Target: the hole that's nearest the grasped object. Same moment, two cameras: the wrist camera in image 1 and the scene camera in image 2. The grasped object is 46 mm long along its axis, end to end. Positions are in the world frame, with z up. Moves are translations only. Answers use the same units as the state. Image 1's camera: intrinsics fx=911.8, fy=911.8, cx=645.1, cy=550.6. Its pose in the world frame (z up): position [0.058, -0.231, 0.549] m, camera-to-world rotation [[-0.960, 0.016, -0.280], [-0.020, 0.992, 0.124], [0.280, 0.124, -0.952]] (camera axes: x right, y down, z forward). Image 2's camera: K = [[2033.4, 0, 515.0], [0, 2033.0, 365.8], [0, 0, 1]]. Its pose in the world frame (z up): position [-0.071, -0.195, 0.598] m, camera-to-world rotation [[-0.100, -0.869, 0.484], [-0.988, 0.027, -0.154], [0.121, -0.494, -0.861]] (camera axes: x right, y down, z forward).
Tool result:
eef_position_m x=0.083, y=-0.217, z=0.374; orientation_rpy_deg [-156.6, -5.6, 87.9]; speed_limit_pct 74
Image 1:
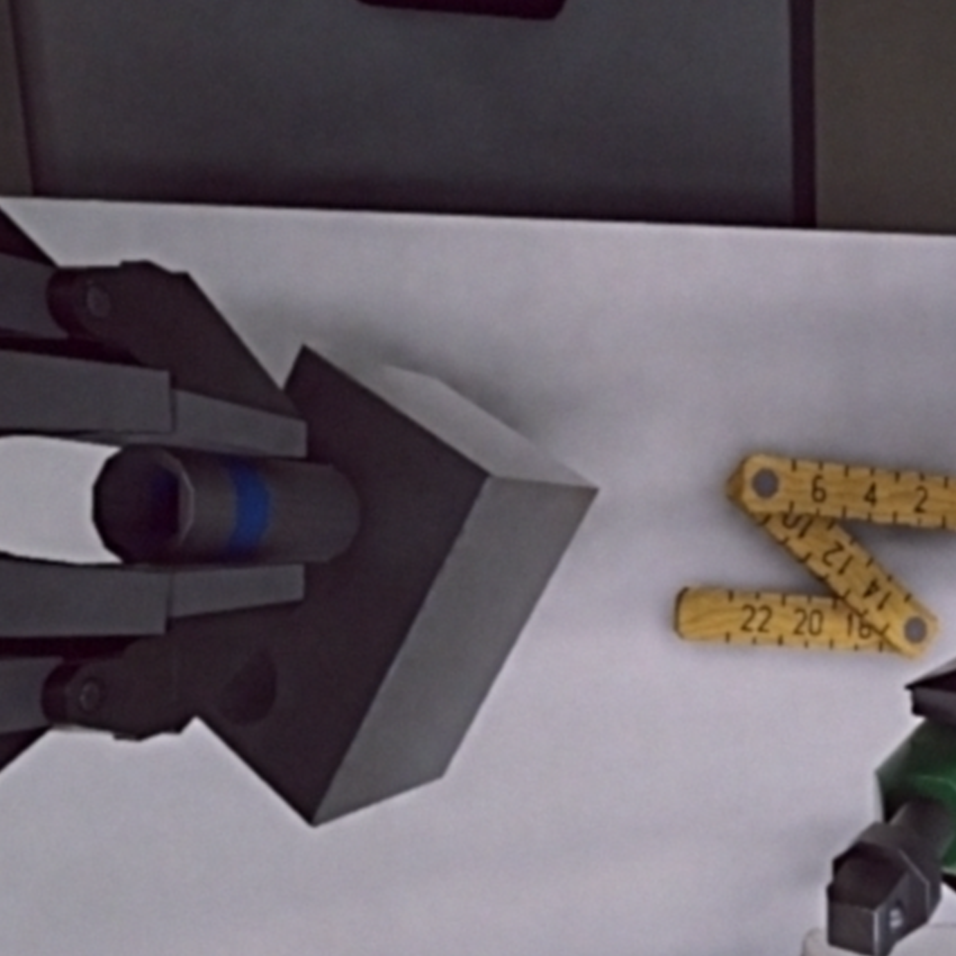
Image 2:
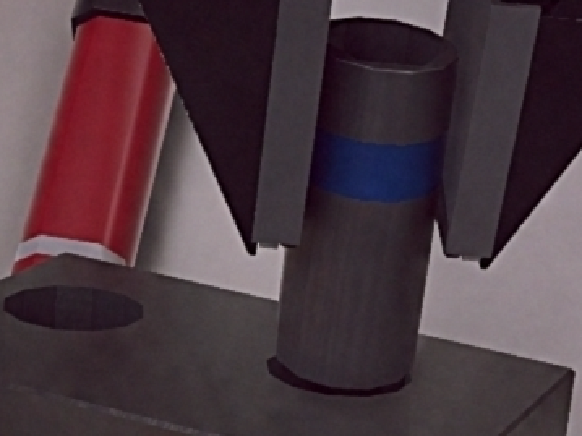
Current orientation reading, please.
[-156.6, -5.6, 87.9]
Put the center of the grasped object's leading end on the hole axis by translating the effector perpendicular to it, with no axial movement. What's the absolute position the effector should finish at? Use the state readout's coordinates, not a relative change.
x=0.085, y=-0.217, z=0.372
